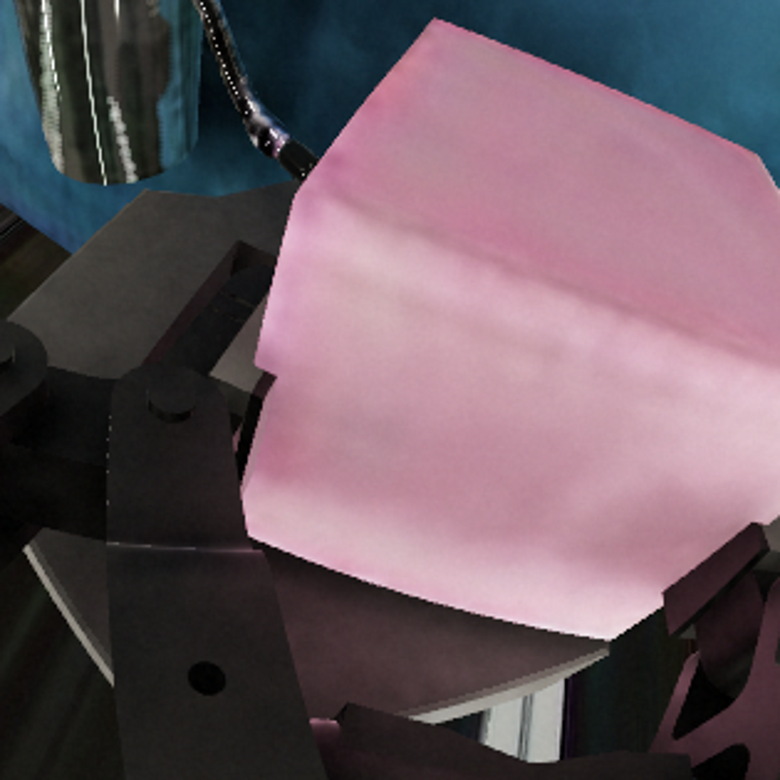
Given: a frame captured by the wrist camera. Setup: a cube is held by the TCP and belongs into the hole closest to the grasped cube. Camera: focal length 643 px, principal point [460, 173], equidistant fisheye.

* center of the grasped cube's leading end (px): [455, 449]
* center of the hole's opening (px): [324, 396]
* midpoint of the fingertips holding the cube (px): [506, 381]
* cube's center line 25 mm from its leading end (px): [504, 372]
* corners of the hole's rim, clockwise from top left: [237, 239], [502, 347], [460, 604], [81, 445]
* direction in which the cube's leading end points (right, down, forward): [-0.34, 0.81, 0.47]
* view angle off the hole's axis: 39 degrees
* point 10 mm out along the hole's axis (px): [334, 366]
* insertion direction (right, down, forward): [-0.35, 0.81, 0.47]
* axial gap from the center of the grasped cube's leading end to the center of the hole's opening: 2.7 mm
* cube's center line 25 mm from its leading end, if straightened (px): [504, 371]
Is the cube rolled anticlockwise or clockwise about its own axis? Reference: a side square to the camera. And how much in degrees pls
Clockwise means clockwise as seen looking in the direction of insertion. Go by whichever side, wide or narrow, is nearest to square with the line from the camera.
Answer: anticlockwise, 17 degrees
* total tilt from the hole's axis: 0 degrees
